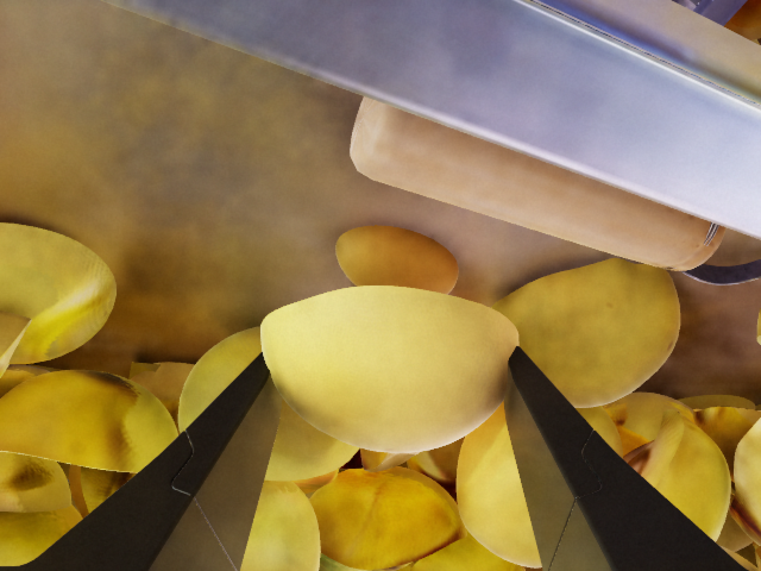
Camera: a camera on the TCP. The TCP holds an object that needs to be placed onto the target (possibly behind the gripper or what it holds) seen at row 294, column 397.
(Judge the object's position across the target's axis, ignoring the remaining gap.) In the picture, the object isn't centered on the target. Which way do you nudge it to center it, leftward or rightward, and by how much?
Rightward, 1.7 mm

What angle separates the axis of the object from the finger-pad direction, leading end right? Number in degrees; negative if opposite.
-2

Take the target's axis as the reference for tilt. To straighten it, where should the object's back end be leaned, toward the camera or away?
It should be leaned toward the camera.

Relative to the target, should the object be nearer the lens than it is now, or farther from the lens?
Farther

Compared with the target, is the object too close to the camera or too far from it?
Too close

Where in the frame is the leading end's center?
(392, 339)

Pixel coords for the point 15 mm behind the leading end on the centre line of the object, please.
(393, 393)

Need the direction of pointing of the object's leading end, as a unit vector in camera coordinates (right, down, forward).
[-0.01, -0.89, 0.45]

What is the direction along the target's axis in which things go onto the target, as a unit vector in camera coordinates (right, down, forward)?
[0.01, -0.81, 0.59]

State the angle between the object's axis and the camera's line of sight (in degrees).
68

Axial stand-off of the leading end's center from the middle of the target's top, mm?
20.2 mm

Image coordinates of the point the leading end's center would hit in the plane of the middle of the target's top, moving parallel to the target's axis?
(391, 278)

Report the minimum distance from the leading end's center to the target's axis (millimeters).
8.3
